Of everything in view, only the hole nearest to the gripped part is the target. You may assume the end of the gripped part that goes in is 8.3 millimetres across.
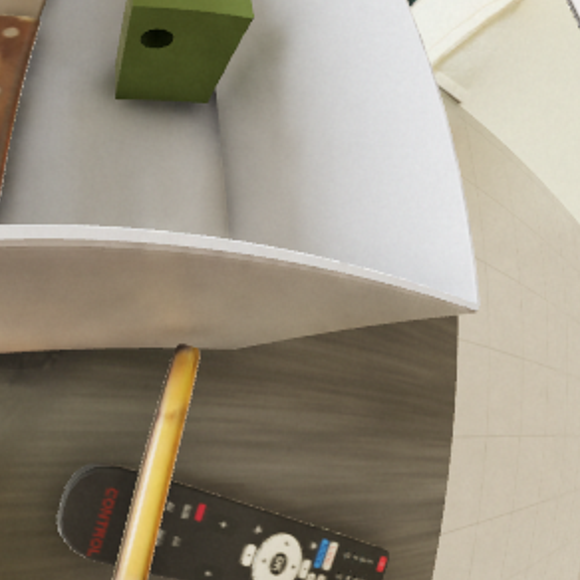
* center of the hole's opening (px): (156,38)
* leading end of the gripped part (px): (188,347)
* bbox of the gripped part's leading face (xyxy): [176, 343, 201, 351]
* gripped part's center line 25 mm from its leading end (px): (166,432)
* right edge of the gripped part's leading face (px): (201,350)
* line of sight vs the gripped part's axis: 78°
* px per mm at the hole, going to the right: 3.0
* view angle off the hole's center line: 47°
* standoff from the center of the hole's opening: 112.7 mm
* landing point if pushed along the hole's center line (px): (168,38)
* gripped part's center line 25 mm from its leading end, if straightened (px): (194,434)
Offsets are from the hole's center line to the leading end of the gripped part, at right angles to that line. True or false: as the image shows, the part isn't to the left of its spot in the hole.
True
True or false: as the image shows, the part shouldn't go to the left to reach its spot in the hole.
False
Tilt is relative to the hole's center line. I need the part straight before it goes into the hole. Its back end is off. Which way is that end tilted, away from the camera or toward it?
Toward the camera.
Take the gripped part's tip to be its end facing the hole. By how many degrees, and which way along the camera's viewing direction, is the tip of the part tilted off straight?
7° away from the camera
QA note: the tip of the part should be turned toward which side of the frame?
Left
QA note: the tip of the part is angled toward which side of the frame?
Right
